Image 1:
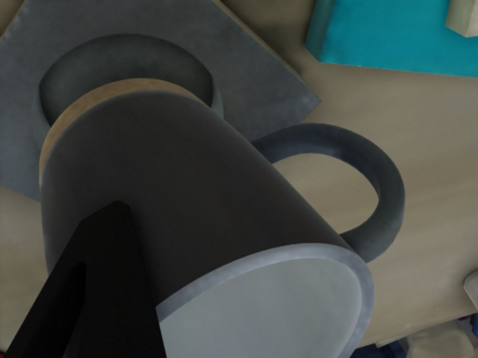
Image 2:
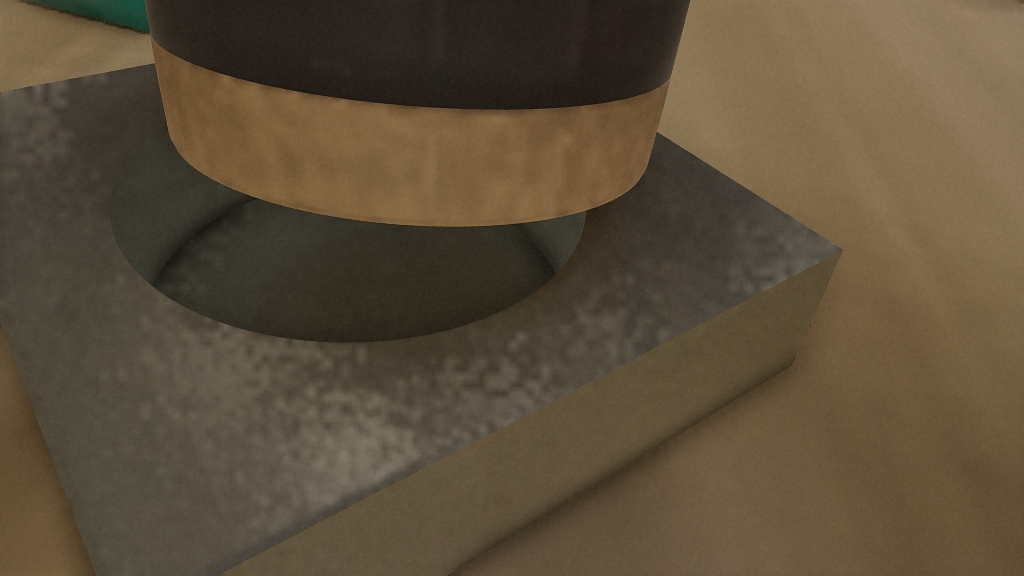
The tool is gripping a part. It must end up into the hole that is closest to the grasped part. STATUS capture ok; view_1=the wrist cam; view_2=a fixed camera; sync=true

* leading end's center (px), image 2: x=416, y=133
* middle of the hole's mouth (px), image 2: x=358, y=181
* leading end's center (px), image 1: x=135, y=161
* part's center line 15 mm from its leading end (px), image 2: x=420, y=37
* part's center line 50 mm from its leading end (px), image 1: x=172, y=237
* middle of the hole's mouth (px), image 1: x=132, y=126
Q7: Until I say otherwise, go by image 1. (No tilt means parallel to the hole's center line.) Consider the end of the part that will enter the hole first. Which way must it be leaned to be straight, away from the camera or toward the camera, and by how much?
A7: Toward the camera, 2°
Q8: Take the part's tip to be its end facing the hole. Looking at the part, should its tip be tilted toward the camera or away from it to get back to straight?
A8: toward
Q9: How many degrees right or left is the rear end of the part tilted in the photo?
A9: 11° right.
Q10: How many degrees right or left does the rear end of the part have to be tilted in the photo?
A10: 11° left.
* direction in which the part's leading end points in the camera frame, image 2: [-0.09, 0.88, 0.47]
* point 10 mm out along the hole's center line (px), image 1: x=133, y=138
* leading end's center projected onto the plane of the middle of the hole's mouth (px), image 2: x=416, y=194
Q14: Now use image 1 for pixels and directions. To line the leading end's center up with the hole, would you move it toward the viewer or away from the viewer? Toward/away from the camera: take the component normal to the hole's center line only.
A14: toward
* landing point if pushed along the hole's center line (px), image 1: x=134, y=146
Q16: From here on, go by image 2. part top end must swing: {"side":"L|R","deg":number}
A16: {"side":"L","deg":2}
